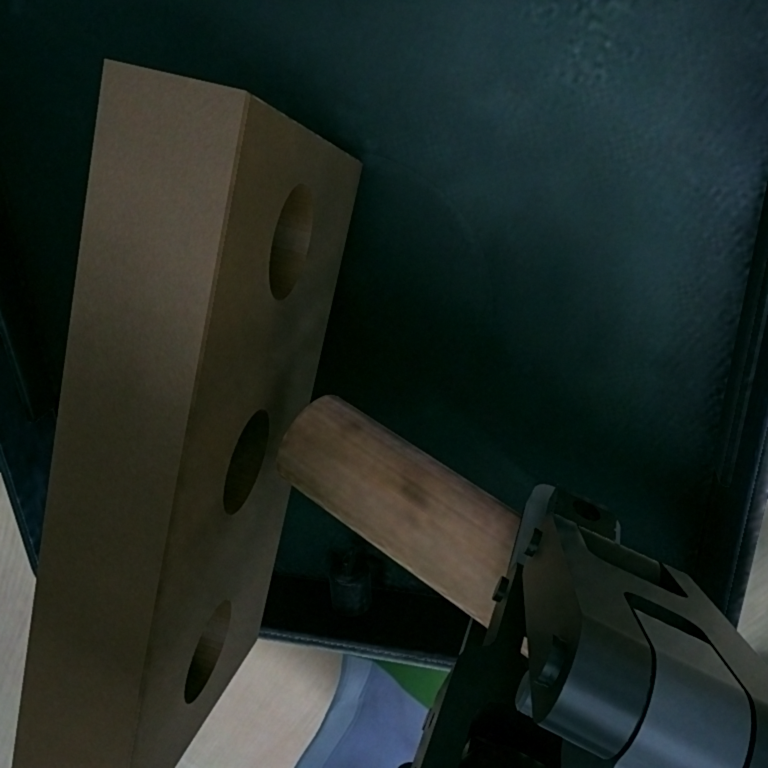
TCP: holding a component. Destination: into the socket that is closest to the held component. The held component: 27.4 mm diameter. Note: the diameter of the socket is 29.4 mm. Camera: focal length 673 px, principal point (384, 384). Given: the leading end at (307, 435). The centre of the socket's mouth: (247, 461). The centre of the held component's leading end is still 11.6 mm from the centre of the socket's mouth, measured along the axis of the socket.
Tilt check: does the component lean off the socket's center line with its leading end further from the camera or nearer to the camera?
further

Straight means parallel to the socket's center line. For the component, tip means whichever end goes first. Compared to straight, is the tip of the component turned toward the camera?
No

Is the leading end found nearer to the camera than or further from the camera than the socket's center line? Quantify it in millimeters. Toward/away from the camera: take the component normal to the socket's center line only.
further, 9.0 mm

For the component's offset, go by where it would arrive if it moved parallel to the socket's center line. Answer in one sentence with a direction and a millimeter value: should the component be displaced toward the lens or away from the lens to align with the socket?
It should be displaced 9.0 mm toward the lens.

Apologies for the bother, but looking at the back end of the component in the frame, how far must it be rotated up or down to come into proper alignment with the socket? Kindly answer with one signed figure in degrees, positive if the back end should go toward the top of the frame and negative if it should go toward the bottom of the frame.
+17°

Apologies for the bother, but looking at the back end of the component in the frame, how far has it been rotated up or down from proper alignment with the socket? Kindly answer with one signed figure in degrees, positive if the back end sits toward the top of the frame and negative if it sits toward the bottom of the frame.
-17°

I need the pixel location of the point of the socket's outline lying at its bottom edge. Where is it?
(230, 515)

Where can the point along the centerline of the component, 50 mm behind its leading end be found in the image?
(455, 536)

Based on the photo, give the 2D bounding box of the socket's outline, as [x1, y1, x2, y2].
[223, 409, 269, 515]

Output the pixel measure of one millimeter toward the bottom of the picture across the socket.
3.8

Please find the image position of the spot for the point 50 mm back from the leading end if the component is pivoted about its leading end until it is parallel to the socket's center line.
(480, 485)

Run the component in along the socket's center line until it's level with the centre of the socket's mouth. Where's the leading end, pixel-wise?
(269, 423)

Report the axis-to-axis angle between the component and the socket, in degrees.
21 deg
